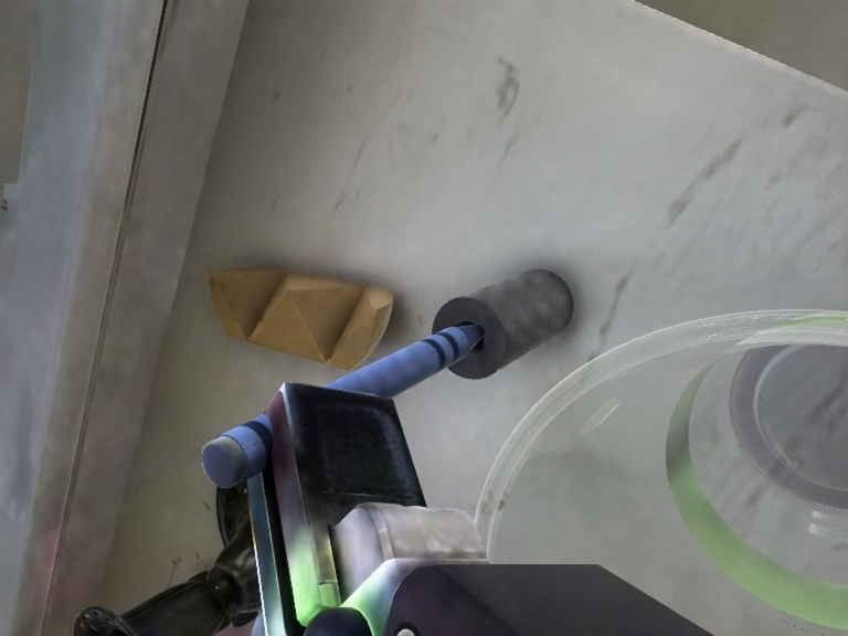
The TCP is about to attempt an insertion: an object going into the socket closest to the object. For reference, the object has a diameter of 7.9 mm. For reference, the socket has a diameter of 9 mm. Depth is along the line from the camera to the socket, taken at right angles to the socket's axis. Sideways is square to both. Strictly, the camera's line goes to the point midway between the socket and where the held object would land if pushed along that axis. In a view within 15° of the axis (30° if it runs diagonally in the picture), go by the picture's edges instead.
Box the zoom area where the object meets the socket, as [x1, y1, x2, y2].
[400, 260, 550, 410]
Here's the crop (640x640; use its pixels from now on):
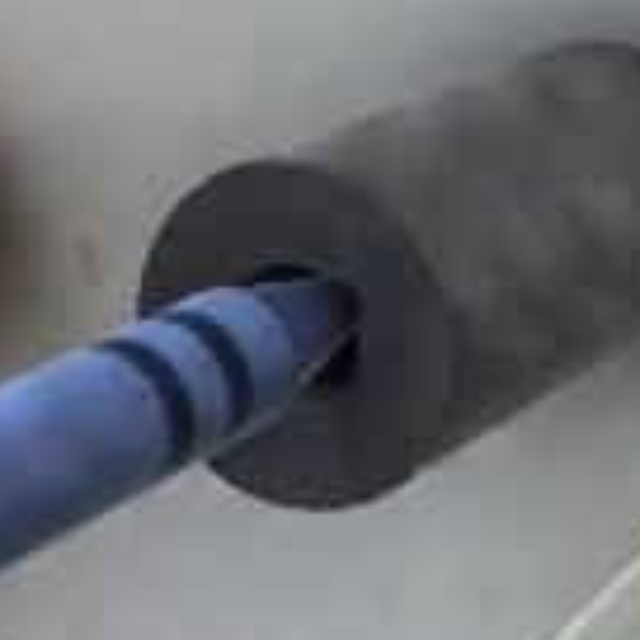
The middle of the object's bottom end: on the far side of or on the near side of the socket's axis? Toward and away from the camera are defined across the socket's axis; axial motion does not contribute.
near side
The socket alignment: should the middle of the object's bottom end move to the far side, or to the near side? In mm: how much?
far side, 5.3 mm
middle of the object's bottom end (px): [338, 304]
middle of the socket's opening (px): [290, 338]
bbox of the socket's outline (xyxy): [223, 263, 359, 412]
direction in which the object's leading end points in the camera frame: [0.53, -0.22, 0.82]
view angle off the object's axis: 31.4 degrees
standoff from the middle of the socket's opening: 2.3 mm
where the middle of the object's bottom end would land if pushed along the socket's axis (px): [356, 295]
